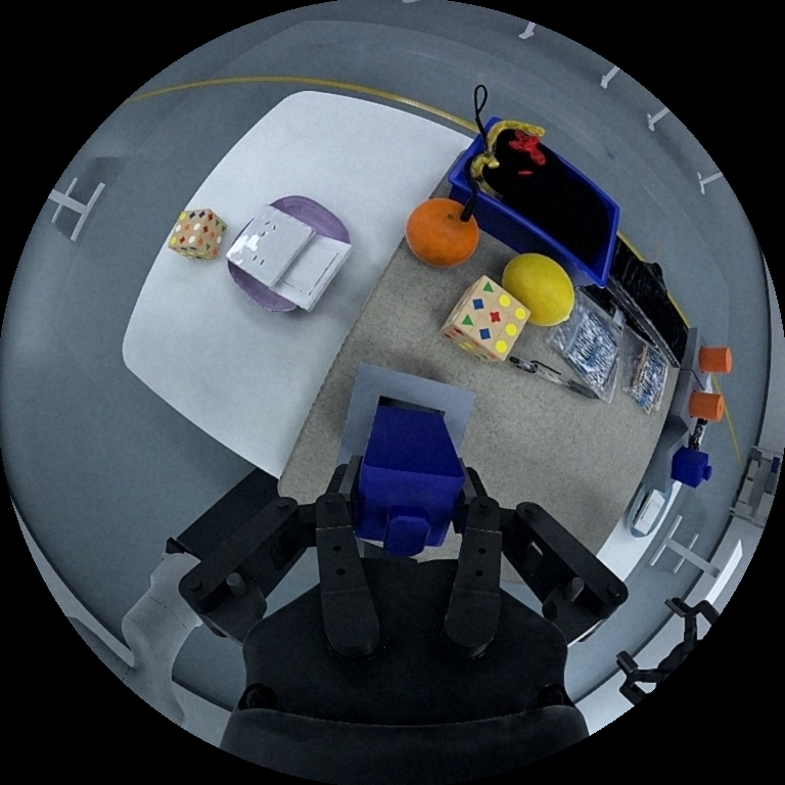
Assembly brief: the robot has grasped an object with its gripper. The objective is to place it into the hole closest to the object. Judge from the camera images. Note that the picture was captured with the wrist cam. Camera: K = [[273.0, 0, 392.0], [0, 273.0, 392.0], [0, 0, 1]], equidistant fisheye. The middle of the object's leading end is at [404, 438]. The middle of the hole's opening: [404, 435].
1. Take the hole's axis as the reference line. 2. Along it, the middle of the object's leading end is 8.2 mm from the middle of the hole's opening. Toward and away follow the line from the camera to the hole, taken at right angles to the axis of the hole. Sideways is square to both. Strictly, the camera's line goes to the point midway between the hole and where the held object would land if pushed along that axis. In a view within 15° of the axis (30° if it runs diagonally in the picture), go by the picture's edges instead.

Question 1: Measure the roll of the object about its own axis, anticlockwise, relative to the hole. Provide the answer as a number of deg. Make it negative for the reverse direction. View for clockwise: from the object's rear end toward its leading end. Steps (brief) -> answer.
Across its leading end, its midline runs from [373, 434] to [435, 443]
Matched to the hole, that would run from [374, 431] to [434, 445]
So it's rolled about 6° anticlockwise
So: 6
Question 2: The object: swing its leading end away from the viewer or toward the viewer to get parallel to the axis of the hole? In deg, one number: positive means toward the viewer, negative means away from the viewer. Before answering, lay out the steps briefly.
If it were straight, the object would be seen about 16° from end-on
It's seen about 25° from end-on
Its rear end leans 25 - 16 = 9° away from the viewer, so its leading end points toward the viewer
So: -9
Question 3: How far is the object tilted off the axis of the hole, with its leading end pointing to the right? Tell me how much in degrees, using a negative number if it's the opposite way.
8
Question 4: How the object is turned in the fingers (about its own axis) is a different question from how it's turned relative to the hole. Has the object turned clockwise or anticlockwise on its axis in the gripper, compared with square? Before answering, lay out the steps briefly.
Across its leading end, its midline runs from [373, 434] to [435, 443]
Square in the fingers, that would run from [373, 437] to [436, 439]
So it's rolled about 7° clockwise
So: clockwise
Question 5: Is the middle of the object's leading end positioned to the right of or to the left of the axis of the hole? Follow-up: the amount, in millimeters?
left, 0.6 mm
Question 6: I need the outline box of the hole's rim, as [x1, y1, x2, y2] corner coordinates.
[363, 394, 445, 473]
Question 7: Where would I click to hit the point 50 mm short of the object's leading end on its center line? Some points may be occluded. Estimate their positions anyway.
[405, 478]
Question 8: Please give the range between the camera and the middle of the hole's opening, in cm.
20.0 cm
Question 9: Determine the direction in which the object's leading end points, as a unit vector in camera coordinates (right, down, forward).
[0.03, -0.27, 0.96]
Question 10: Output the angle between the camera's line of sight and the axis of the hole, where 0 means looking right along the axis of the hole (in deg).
15°
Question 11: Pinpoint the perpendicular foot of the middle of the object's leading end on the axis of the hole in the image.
[405, 438]
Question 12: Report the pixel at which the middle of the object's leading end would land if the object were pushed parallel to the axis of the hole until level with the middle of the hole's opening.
[403, 435]
